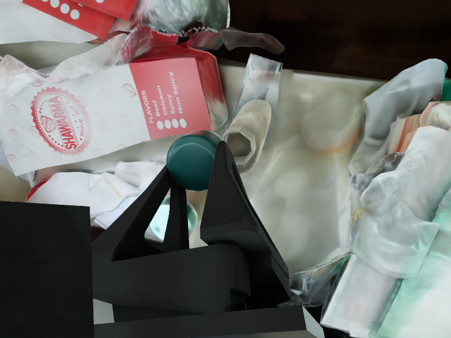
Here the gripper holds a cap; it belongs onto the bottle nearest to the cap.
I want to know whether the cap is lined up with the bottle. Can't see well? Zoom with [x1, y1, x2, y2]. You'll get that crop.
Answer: [120, 80, 260, 220]
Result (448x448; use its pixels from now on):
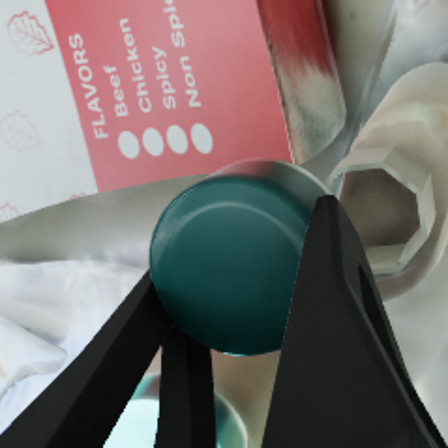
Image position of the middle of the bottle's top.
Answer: (367, 220)
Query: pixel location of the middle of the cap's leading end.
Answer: (266, 241)
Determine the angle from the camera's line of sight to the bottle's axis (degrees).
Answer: 20 degrees
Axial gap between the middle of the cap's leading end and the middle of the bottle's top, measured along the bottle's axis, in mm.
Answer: 30 mm
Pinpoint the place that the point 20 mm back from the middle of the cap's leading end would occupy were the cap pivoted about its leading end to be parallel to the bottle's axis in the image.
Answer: (235, 274)
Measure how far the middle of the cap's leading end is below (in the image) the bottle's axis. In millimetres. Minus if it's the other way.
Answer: -3
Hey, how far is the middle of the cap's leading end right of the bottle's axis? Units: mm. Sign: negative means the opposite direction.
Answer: -16
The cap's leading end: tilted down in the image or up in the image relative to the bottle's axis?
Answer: down
